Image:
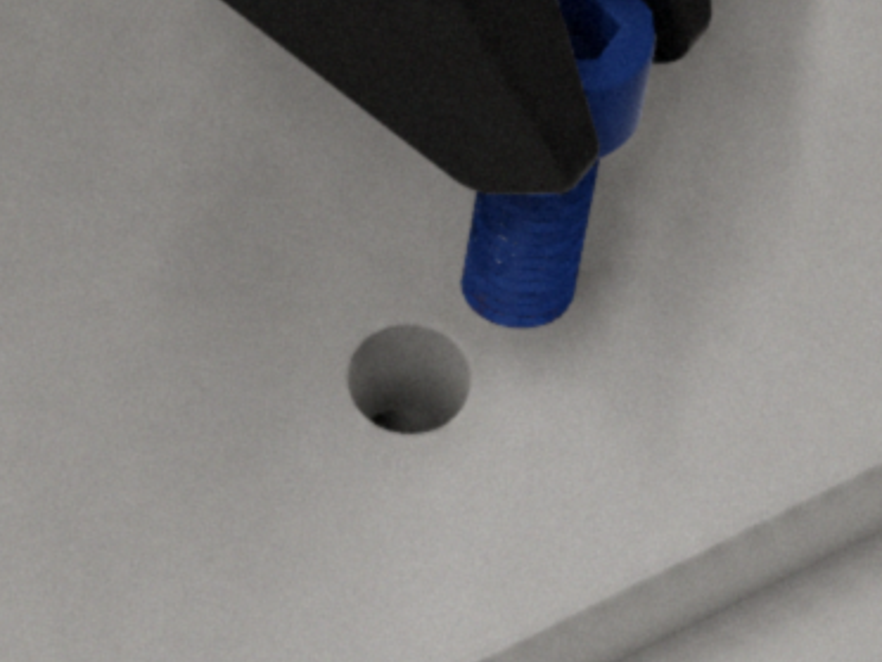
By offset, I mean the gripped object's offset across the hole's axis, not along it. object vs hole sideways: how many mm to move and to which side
7 mm, left

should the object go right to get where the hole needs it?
no

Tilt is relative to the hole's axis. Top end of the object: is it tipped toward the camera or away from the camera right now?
away

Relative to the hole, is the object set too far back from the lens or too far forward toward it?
Too far back from the lens, 3 mm.

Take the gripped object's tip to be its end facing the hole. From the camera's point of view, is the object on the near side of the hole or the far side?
The far side.

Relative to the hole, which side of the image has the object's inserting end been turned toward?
Left

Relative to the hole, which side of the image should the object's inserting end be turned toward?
Right
